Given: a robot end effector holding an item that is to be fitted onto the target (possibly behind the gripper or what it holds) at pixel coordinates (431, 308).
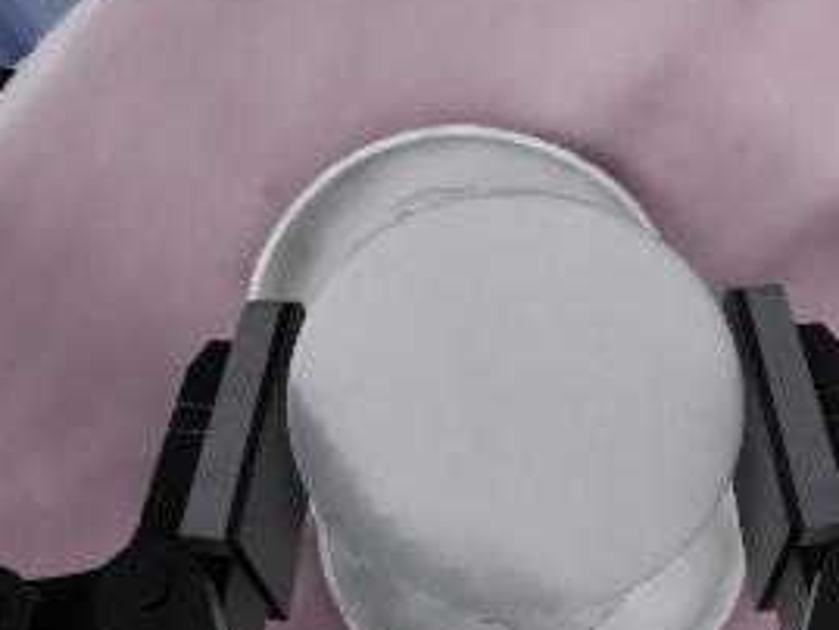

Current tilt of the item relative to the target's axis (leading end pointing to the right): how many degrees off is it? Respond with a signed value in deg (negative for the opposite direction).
0
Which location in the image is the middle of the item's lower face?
(517, 383)
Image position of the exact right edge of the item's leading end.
(716, 378)
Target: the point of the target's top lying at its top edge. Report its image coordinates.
(431, 199)
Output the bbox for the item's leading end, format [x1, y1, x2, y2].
[319, 186, 715, 559]
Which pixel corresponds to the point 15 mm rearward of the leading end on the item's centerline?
(515, 413)
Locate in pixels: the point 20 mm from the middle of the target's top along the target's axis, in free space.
(419, 325)
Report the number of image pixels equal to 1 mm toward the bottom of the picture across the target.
4.6
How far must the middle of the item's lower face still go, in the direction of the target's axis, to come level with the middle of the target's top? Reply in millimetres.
Hard to tell when looking along the axis: roughly 56 to 76 mm. A side view would settle it.
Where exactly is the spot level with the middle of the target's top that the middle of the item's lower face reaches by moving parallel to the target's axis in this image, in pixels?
(523, 307)
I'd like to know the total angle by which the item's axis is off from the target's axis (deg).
0 deg
